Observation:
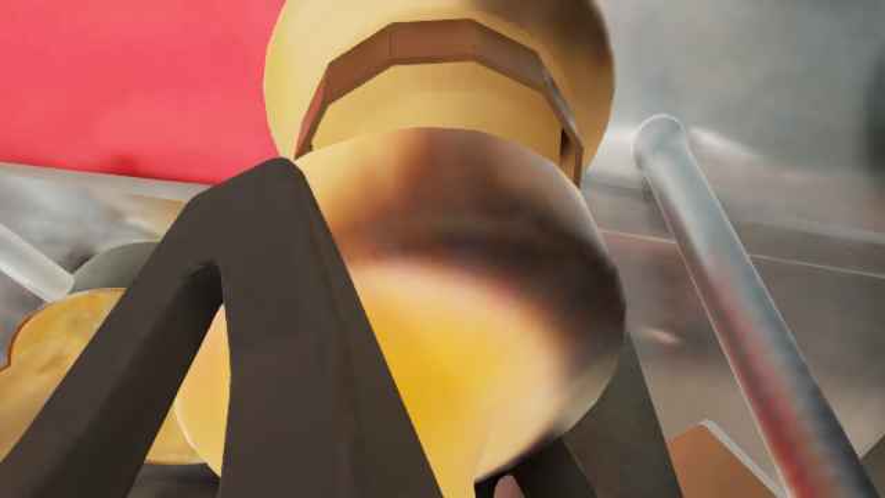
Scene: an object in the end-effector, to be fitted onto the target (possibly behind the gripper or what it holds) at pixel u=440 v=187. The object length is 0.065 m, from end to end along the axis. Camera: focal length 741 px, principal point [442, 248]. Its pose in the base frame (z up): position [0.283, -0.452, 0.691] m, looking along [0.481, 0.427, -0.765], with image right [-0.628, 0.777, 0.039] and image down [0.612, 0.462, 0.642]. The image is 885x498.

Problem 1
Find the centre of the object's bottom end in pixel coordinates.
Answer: [398, 298]

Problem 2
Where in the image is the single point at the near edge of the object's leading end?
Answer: [392, 128]

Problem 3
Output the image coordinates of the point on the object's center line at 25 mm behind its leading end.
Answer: [436, 446]

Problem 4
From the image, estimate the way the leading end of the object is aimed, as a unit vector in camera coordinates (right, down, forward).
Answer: [-0.23, -0.70, 0.68]

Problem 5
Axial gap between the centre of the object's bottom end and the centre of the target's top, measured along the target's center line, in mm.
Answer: 36.1 mm

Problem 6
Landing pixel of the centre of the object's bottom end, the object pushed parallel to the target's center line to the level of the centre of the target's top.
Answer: [400, 164]

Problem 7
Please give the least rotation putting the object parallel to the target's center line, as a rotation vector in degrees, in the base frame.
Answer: [12, 3, 0]

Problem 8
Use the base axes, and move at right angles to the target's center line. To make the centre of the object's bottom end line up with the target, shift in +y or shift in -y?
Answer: +y

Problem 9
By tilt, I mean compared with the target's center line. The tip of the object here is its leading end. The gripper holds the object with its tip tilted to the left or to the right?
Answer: The tip is tilted to the left.

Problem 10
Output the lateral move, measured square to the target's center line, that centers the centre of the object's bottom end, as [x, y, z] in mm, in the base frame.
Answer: [-0.4, 9.4, 0.0]

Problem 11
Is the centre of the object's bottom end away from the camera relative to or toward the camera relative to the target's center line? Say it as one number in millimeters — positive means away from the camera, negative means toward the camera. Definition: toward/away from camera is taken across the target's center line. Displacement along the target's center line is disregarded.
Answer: -5.6

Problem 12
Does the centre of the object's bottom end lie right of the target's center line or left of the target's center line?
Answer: left

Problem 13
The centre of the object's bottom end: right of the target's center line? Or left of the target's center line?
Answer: left

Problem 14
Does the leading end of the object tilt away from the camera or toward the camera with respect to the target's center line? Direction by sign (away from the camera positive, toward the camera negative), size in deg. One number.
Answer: -6

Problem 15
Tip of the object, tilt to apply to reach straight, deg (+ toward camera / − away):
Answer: -6°
